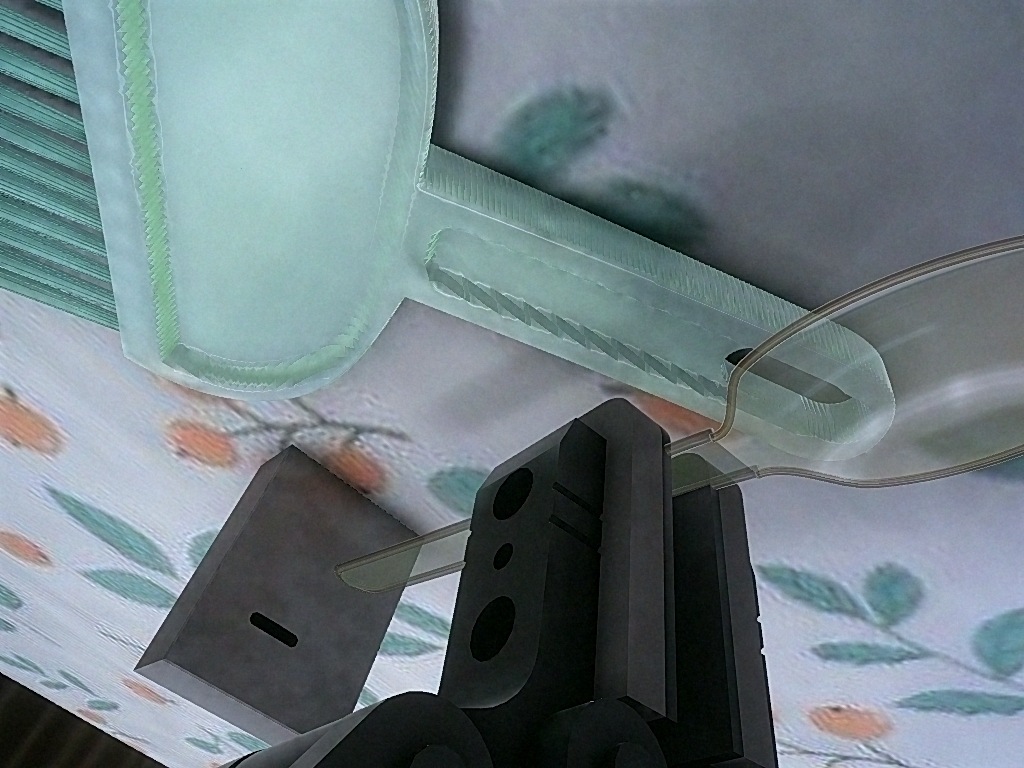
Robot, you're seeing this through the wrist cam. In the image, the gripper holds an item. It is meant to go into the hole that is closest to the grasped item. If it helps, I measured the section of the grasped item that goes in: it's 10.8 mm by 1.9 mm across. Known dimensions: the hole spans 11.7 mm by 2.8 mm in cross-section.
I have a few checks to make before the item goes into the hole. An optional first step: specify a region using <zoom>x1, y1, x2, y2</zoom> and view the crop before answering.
<zoom>170, 430, 500, 760</zoom>
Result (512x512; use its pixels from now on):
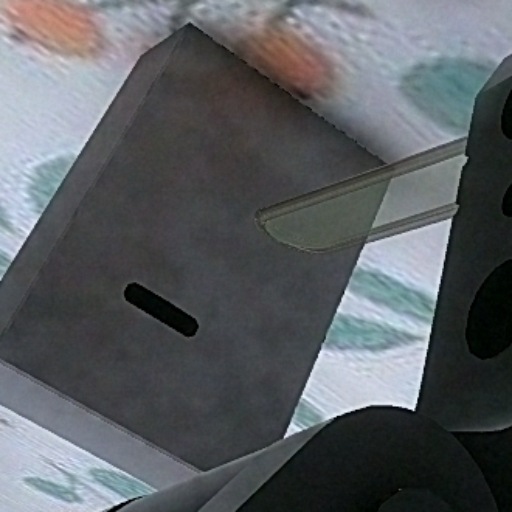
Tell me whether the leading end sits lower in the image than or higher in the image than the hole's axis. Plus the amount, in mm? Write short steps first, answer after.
Leading end at (277, 237), hole at (161, 309)
Gap along the axis ≈ 30.3 mm
Pushed straight in, it lands at (164, 281)
Its miss has a component of 25.3 px up in the image
Scale that way ≈ 7.46 px/mm
Offset = 25.3 / 7.46 = 3.4 mm
Answer: higher, 3.4 mm
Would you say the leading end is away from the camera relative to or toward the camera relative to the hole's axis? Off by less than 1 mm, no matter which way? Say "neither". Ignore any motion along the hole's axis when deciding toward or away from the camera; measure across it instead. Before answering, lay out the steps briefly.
Leading end at (277, 237), hole at (161, 309)
Gap along the axis ≈ 30.3 mm
Pushed straight in, it lands at (164, 281)
Its miss has a component of 11.0 px away from the camera
Scale that way ≈ 7.03 px/mm
Offset = 11.0 / 7.03 = 1.6 mm
Answer: away
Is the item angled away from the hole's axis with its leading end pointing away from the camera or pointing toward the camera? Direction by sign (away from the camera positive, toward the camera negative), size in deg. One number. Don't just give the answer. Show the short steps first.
Leading end at (277, 237)
30 mm back along its center line: (423, 185)
If it were straight, that would be at (423, 180)
The difference has a component of 1.1 px toward the camera
At about 7.6 px/mm, that's 1.1 / 7.6 = 0.1 mm
Its rear end leans asin(0.1 / 30) = 0° that way
Answer: 0
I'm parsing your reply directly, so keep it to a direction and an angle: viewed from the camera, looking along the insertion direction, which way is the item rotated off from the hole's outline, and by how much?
counterclockwise 6°
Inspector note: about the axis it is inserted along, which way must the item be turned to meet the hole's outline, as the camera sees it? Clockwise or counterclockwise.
clockwise
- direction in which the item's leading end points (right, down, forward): [-0.65, 0.35, 0.68]
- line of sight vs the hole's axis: 26 degrees
